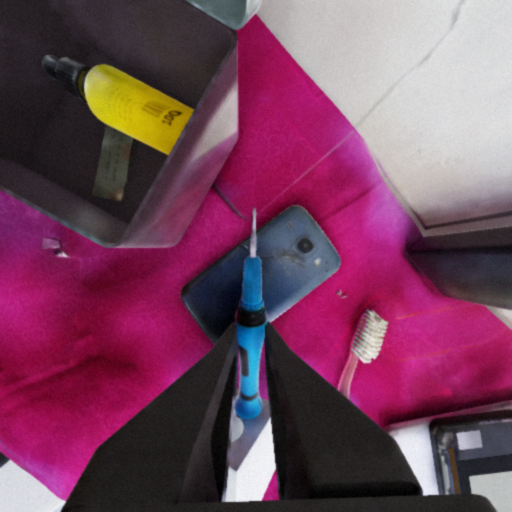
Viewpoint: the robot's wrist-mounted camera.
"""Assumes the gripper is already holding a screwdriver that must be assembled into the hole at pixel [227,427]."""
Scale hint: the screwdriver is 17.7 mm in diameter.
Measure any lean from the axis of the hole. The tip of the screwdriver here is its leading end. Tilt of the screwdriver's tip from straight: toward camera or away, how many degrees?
Away, 16°
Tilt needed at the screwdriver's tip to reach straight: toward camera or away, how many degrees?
Toward, 16°
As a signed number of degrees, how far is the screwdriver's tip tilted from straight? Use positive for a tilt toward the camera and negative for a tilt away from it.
-16°
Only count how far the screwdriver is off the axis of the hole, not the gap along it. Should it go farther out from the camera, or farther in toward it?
Farther in toward the camera, 10.3 mm.
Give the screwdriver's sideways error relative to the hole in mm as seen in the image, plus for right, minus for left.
+12.2 mm
